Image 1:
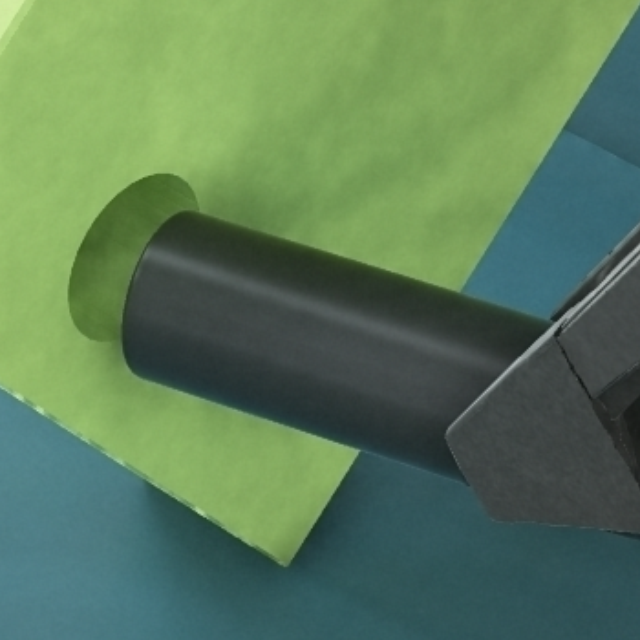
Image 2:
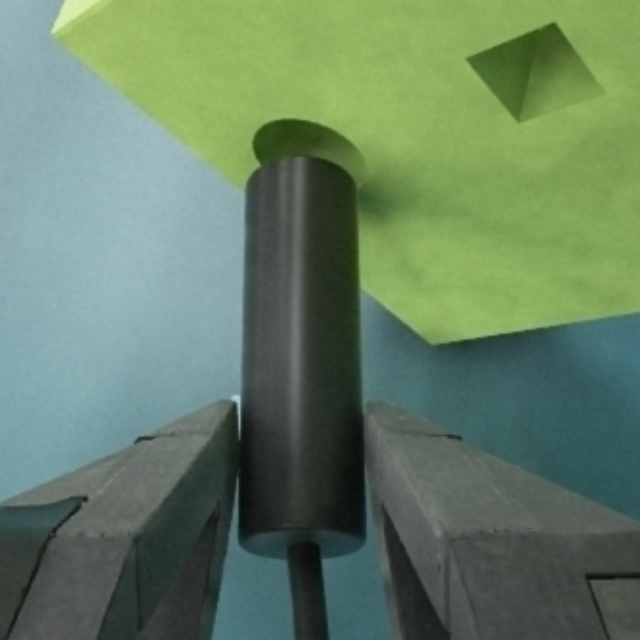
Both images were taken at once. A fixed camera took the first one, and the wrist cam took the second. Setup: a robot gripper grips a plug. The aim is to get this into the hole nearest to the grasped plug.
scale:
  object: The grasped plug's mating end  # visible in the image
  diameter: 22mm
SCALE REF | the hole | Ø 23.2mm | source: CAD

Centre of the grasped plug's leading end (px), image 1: (161, 292)
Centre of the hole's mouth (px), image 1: (134, 257)
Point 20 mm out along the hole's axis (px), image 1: (249, 325)
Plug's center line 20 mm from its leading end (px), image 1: (303, 337)
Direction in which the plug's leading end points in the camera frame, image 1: [-0.87, -0.28, 0.41]
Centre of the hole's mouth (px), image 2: (309, 160)
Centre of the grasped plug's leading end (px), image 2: (301, 189)
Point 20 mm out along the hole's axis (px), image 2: (282, 247)
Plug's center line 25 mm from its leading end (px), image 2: (302, 301)
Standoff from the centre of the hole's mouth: 5 mm
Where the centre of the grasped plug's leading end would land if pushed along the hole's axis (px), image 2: (308, 167)
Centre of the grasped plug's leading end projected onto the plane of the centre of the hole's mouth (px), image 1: (132, 274)
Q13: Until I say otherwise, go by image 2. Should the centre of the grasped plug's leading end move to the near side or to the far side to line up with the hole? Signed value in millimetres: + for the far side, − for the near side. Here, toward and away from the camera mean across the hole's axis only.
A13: -2
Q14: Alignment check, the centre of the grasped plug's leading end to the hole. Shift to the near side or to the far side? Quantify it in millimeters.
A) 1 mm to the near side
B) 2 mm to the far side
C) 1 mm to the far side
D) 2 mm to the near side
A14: D
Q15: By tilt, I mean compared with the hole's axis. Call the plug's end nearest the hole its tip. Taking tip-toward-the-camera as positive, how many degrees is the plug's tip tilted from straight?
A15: -5 degrees
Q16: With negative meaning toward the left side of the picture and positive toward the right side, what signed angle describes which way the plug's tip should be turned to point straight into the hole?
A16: +15°
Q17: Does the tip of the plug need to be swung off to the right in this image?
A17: Yes.
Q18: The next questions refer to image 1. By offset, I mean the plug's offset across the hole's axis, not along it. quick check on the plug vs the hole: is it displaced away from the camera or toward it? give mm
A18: away from the camera, 1 mm
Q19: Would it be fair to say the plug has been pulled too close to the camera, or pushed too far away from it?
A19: pushed
